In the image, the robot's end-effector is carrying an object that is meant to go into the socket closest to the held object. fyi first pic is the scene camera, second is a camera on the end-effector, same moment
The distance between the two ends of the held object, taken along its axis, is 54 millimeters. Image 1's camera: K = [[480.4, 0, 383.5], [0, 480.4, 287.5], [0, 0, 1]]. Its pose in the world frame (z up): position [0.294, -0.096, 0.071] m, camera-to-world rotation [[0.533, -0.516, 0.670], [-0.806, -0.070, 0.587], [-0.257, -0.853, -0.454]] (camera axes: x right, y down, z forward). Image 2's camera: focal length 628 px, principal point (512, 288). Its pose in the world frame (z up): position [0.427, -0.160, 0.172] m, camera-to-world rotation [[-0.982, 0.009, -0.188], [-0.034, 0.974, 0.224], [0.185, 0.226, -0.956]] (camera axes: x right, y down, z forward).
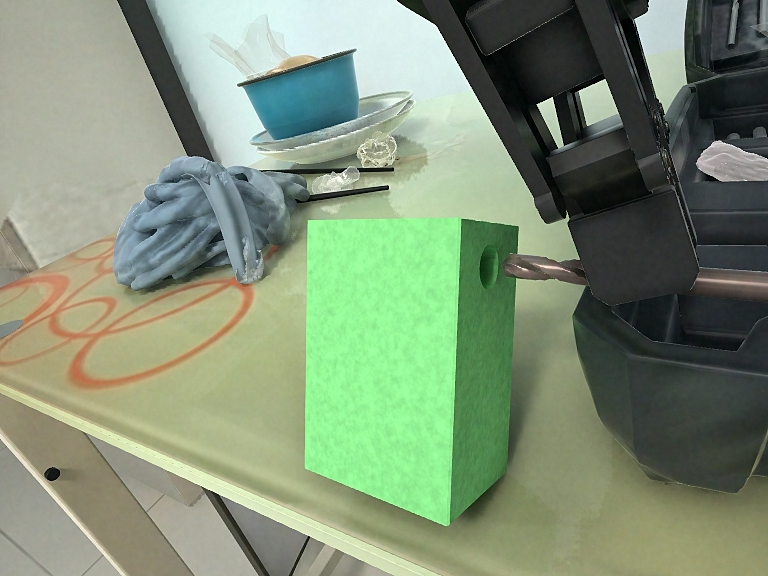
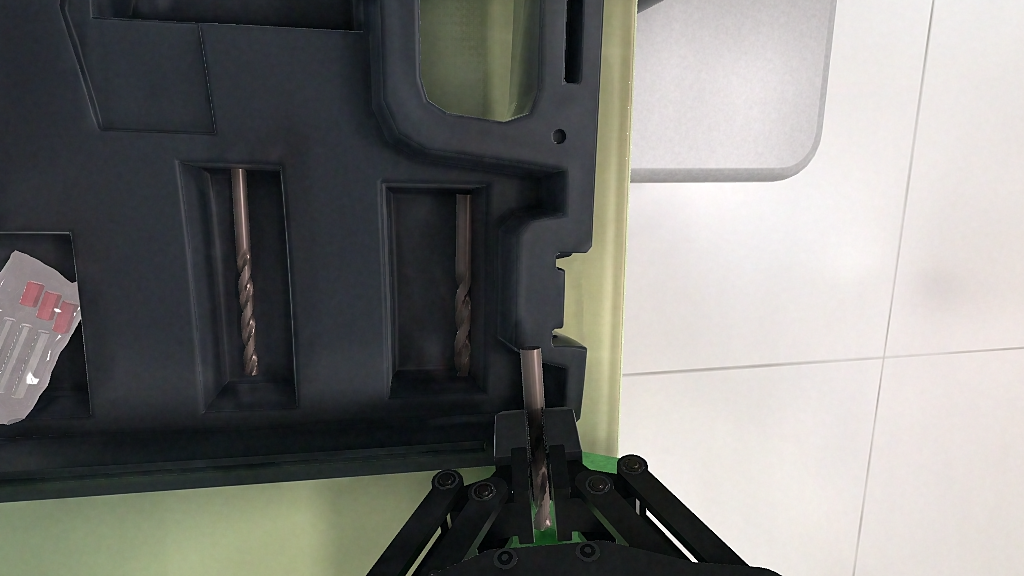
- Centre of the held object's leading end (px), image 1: (500, 265)
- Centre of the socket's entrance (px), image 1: (489, 266)
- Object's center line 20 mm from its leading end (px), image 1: (594, 273)
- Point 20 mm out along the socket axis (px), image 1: (579, 271)
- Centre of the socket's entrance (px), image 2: (545, 538)
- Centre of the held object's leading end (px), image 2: (543, 530)
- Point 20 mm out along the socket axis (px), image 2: (548, 475)
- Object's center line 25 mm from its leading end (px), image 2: (537, 447)
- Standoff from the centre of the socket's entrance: 2.5 mm
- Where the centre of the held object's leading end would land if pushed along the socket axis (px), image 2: (542, 538)
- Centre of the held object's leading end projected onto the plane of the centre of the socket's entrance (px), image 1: (490, 264)
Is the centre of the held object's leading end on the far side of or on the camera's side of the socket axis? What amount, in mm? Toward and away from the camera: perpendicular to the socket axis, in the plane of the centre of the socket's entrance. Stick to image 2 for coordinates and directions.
0.3 mm to the camera's side
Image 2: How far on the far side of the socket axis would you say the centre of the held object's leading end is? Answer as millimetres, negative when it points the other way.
-0.3
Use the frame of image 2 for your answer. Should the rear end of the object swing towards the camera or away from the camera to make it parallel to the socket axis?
Towards
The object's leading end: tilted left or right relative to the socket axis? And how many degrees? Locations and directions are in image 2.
6° right
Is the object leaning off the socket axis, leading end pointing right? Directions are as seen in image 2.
Yes
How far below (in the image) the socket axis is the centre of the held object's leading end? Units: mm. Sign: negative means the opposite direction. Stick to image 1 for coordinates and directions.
-0.5
